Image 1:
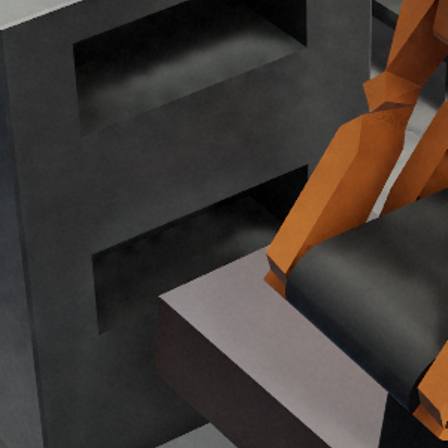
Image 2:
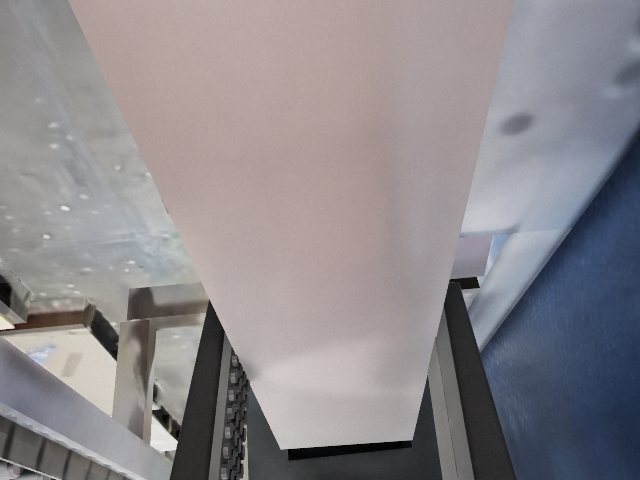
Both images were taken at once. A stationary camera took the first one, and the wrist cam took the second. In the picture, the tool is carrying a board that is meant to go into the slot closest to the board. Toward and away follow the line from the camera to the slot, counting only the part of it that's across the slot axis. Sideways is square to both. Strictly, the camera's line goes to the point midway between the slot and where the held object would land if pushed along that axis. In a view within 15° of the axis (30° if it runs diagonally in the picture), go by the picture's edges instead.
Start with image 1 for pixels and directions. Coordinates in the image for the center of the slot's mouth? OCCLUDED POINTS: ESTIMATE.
(203, 249)

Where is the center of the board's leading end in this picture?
(259, 286)

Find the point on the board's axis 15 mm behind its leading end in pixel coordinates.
(316, 333)

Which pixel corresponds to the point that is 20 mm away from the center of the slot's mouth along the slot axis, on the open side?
(268, 305)

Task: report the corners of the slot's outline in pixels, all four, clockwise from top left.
(91, 254), (307, 163), (308, 243), (98, 335)

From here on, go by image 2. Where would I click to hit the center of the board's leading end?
(344, 419)

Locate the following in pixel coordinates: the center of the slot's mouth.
(347, 428)

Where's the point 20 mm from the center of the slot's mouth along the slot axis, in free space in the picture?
(350, 415)

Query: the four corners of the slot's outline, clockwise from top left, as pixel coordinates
(283, 410), (403, 397), (412, 447), (287, 460)

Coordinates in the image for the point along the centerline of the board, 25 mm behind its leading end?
(341, 394)

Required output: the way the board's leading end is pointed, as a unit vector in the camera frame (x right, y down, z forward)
[0.07, 0.58, 0.81]

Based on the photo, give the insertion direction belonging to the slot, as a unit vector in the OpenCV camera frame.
[-0.02, 0.52, 0.85]

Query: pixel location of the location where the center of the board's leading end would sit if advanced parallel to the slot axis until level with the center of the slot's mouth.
(342, 429)

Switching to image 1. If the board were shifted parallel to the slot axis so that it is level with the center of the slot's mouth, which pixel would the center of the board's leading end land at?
(212, 245)

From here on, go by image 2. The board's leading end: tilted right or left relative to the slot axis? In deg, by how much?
5° right

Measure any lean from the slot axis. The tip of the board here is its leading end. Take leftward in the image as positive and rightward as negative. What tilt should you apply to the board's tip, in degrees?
5°

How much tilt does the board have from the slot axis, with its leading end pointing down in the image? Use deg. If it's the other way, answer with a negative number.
+4

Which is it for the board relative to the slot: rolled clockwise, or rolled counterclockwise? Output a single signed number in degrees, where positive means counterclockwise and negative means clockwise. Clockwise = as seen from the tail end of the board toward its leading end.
-3

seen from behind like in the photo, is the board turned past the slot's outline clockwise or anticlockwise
clockwise

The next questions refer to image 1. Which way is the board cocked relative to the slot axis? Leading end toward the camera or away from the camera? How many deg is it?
6° toward

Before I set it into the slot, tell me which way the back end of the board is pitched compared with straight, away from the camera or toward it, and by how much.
Away from the camera by 6°
